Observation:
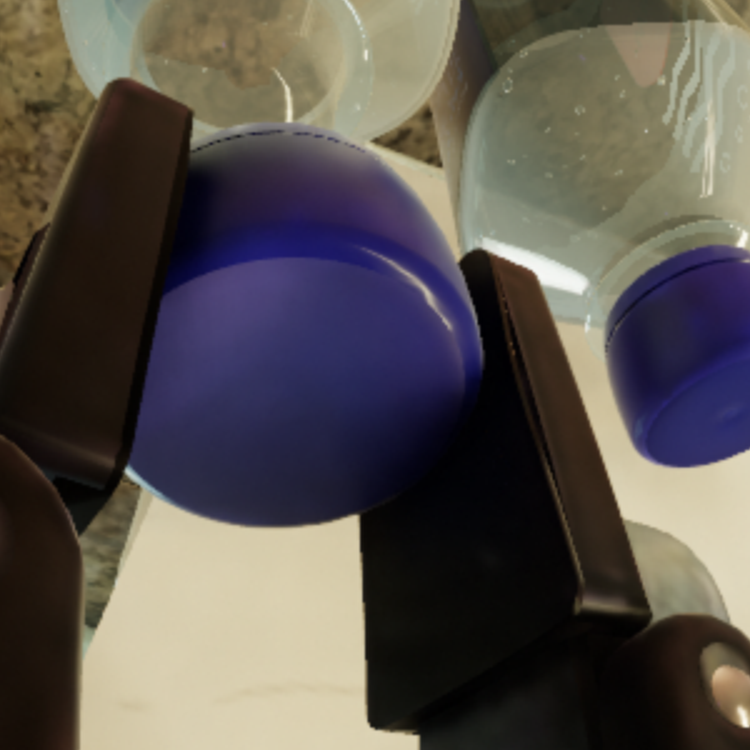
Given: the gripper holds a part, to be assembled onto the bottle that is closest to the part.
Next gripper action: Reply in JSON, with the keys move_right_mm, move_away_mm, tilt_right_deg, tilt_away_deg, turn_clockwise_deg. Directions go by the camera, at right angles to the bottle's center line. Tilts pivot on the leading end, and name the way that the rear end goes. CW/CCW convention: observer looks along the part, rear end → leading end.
{"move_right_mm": -6.4, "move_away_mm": -2.5, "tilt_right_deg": -4, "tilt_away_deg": 13, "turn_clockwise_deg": 0}
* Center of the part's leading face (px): (272, 259)
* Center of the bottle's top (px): (218, 162)
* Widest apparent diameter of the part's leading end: 306 px
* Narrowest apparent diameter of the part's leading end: 260 px
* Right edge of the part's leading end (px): (421, 270)
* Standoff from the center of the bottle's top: 10.8 mm
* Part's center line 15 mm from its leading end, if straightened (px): (260, 384)
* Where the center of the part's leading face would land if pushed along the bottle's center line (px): (278, 189)
